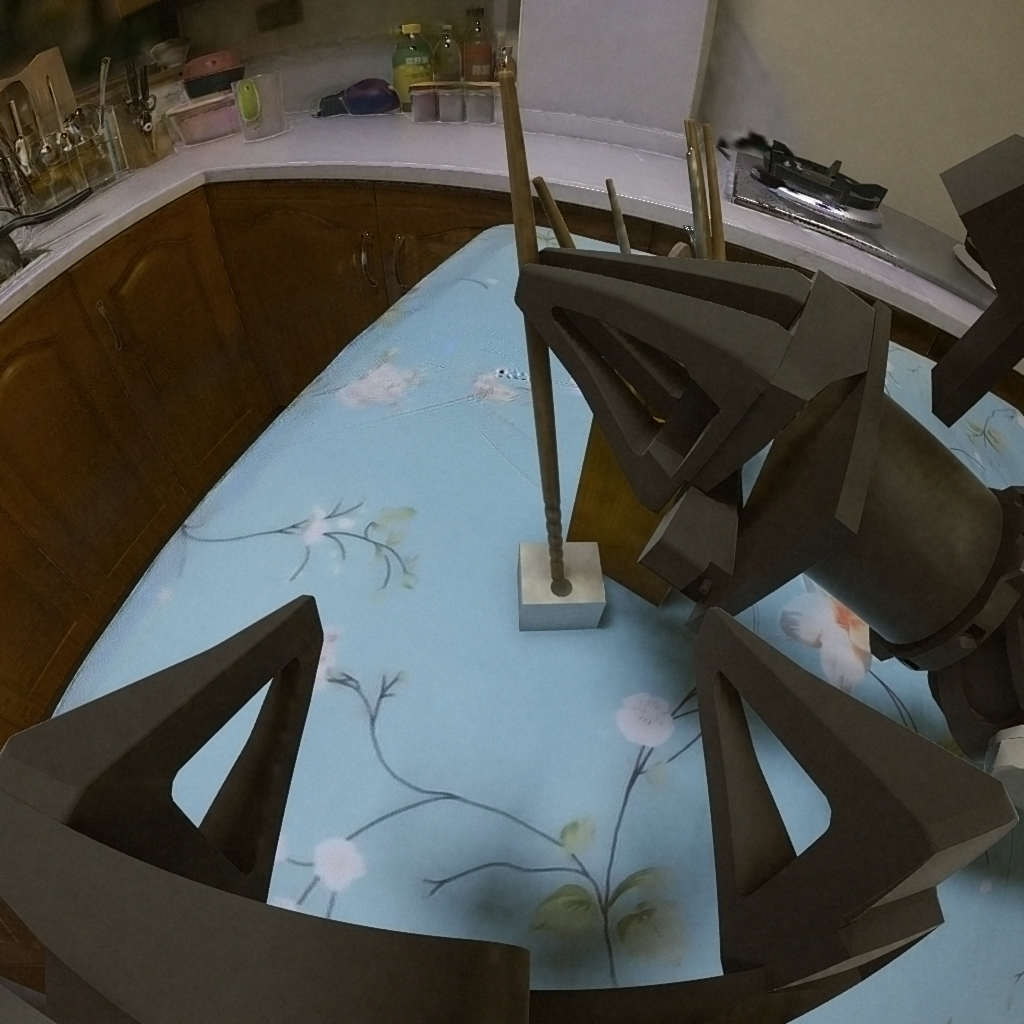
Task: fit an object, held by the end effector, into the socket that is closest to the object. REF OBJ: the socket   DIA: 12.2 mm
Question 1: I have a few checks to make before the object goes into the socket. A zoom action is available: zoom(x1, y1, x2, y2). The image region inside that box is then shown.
zoom(510, 540, 610, 640)
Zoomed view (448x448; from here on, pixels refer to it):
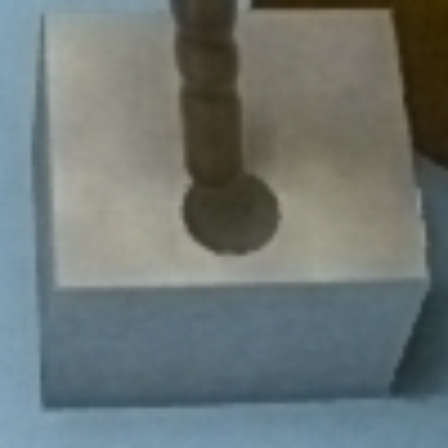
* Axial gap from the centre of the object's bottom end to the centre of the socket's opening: 1.5 mm
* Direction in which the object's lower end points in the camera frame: [0.11, 0.61, 0.78]
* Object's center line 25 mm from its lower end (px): (206, 53)
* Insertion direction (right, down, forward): [-0.03, 0.60, 0.80]
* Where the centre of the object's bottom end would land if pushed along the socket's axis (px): (214, 170)
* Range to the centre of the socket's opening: 29.0 cm
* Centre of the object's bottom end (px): (215, 164)
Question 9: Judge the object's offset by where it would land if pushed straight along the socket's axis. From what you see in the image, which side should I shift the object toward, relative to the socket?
The right
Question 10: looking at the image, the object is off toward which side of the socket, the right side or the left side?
the left side
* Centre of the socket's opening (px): (231, 212)
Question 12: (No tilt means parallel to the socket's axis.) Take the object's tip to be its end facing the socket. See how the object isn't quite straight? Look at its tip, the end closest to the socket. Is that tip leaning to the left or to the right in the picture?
Right
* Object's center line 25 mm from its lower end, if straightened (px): (237, 54)
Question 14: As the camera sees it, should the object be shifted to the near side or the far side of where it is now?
the near side
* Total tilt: 8 degrees
